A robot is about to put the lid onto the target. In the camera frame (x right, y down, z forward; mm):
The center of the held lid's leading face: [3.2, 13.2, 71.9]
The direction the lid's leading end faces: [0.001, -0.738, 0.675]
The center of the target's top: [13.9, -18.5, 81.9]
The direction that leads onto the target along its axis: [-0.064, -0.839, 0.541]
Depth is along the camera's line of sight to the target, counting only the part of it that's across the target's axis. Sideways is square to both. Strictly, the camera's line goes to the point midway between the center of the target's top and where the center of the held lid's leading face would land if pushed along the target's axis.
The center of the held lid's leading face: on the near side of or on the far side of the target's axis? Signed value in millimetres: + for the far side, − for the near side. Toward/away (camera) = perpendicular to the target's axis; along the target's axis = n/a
+6.5
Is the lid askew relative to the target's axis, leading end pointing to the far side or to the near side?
Far side
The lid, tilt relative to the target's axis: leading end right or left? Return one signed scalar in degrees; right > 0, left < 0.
+2
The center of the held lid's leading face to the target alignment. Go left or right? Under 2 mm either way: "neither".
Right
